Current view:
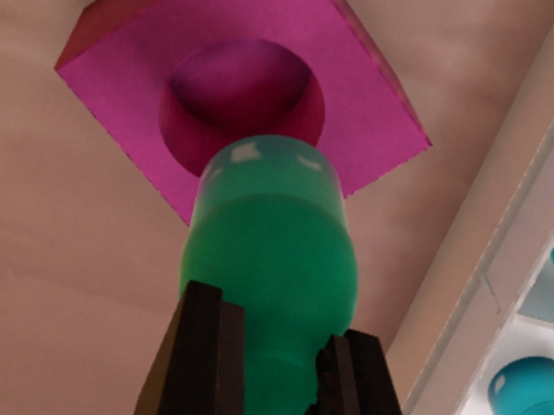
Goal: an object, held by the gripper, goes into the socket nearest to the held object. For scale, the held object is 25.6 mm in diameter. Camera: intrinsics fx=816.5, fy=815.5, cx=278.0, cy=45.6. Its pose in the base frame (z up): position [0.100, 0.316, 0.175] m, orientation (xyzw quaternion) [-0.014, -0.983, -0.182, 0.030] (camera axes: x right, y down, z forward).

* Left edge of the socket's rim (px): (158, 122)
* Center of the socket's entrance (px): (242, 115)
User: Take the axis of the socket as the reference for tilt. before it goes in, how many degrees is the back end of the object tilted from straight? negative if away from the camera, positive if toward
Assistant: -4.9°
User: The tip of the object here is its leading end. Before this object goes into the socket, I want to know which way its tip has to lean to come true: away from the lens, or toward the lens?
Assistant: Away from the lens
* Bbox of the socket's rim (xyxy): [157, 36, 324, 187]
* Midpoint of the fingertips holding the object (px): (257, 389)
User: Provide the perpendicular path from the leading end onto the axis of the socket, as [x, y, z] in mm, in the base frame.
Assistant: [4.0, -3.9, 0.0]
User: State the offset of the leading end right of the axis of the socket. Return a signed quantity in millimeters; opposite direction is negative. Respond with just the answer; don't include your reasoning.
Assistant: +4
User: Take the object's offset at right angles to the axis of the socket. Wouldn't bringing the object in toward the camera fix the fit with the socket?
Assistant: Yes
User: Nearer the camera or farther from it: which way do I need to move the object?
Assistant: Nearer the camera.
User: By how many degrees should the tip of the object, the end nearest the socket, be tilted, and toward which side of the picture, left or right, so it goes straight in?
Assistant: 4.0° to the left
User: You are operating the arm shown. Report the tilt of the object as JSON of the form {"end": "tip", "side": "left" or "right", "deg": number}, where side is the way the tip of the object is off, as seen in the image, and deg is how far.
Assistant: {"end": "tip", "side": "right", "deg": 4.0}
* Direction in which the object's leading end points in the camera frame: [0.00, -0.44, 0.90]
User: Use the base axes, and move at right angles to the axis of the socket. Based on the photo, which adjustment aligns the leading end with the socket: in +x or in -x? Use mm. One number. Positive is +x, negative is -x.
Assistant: +4
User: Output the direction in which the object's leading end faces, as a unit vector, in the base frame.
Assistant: [-0.07, -0.09, -0.99]
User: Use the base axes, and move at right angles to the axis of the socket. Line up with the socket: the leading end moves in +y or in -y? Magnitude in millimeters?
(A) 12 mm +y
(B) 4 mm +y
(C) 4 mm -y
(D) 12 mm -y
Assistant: C
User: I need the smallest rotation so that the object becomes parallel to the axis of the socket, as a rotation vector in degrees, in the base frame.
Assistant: [5, -4, 0]
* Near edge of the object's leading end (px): (265, 131)
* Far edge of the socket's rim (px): (248, 187)
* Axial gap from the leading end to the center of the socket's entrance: 22 mm
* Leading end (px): (269, 192)
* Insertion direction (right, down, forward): [-0.07, -0.36, 0.93]
